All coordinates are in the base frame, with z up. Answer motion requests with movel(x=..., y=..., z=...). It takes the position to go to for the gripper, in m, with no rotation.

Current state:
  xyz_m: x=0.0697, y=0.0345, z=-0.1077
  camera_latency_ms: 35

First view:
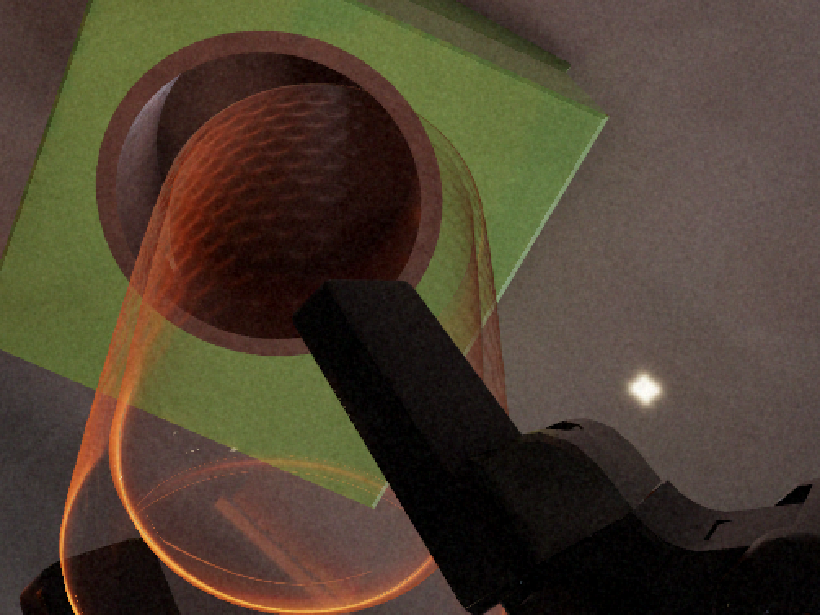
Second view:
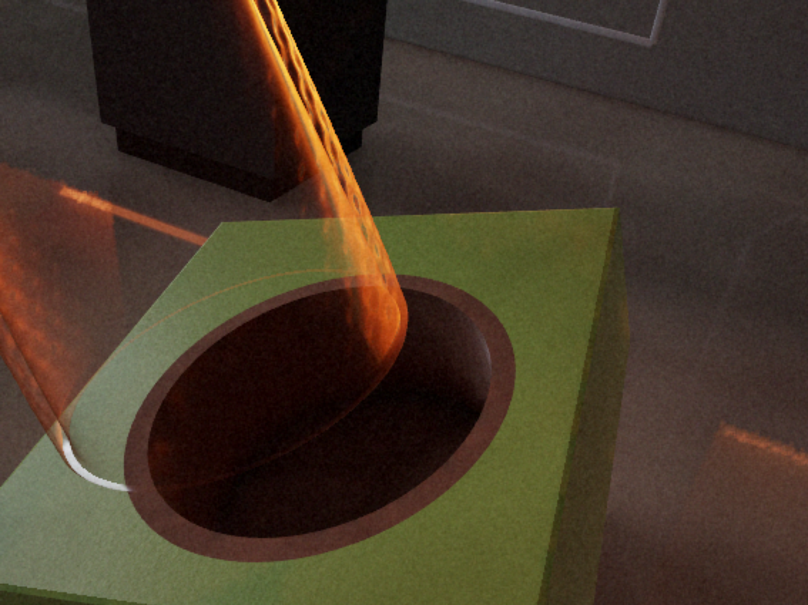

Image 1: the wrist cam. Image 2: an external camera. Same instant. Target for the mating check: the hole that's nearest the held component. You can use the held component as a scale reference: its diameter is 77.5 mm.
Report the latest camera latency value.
35 ms
